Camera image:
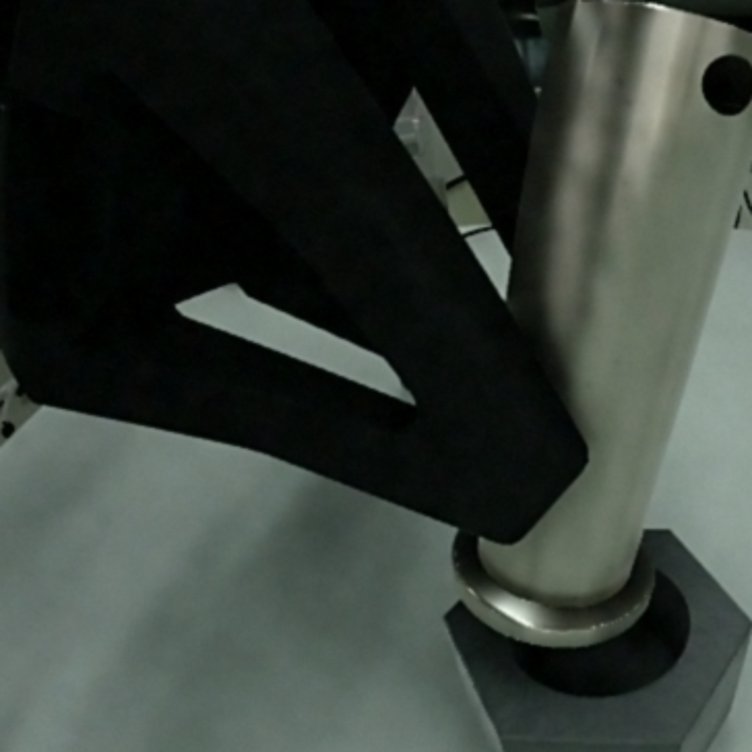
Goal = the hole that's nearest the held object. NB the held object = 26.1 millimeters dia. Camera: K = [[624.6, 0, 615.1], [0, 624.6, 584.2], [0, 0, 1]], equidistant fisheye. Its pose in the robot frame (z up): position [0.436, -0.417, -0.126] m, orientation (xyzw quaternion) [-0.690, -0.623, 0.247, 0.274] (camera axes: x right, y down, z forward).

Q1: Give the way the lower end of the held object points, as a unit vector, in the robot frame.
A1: [0.04, -0.21, -0.98]
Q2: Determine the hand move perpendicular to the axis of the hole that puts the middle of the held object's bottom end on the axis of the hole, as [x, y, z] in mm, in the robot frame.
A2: [-0.4, 5.6, 0.0]
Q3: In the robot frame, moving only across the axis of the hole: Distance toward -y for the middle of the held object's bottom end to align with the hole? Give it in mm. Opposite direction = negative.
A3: -6
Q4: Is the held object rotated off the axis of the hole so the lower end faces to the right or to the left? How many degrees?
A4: 12 deg left
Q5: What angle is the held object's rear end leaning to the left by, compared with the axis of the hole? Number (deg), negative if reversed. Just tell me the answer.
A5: -12
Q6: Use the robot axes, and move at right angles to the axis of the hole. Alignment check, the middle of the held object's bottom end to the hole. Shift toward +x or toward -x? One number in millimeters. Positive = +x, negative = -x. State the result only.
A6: 0
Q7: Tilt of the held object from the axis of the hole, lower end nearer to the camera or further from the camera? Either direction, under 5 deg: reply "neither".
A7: neither
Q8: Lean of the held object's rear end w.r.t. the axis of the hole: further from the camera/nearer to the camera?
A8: further
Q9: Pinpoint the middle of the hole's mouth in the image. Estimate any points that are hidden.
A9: (596, 618)
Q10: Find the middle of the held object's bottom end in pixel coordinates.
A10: (551, 572)
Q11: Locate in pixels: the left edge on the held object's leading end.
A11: (451, 563)
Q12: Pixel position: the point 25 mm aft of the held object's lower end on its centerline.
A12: (585, 399)
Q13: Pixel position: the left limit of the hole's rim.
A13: (502, 624)
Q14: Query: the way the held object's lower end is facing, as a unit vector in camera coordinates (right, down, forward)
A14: [-0.20, 0.71, 0.67]
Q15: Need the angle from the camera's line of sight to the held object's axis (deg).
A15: 48
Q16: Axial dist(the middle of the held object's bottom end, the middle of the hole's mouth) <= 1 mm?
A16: no
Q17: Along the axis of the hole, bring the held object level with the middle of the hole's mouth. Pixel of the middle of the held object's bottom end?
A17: (557, 623)
